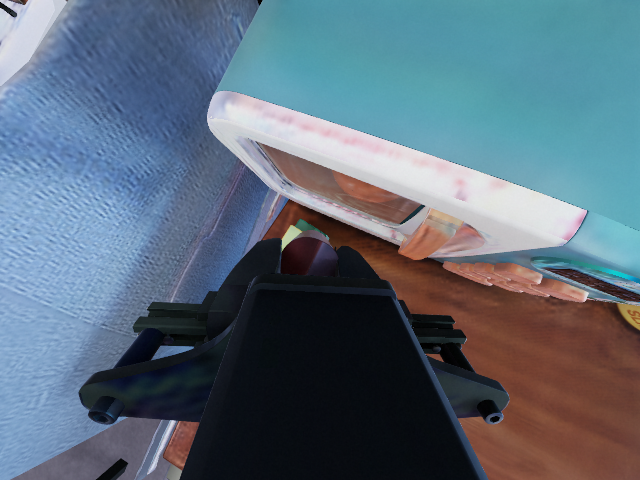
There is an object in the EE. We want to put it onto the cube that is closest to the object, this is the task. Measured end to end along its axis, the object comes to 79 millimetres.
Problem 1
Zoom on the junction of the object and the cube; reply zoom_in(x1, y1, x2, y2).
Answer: zoom_in(190, 130, 370, 310)
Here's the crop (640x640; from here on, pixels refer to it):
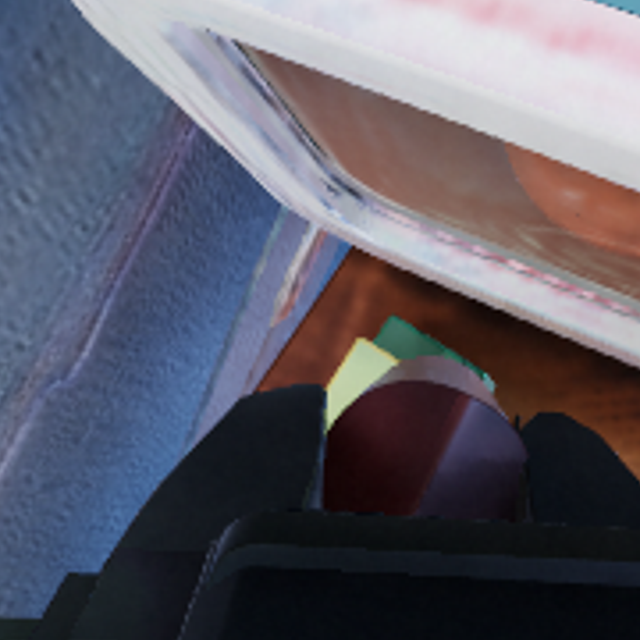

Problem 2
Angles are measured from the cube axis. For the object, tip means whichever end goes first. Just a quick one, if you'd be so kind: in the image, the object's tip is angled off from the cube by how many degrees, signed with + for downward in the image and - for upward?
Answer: -10°

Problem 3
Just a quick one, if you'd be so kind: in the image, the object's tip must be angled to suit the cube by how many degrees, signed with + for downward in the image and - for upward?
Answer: +10°
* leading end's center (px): (429, 422)
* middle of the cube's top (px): (379, 427)
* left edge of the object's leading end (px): (362, 424)
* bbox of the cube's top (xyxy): [286, 333, 474, 523]
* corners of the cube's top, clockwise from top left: (358, 333), (474, 406), (401, 523), (286, 448)
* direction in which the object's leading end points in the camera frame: [-0.02, -0.08, 1.00]
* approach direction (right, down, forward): [0.12, 0.09, 0.99]
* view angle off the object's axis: 7°
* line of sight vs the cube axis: 13°
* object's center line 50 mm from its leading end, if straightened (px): (374, 402)
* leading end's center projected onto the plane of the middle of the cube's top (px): (436, 424)
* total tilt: 13°
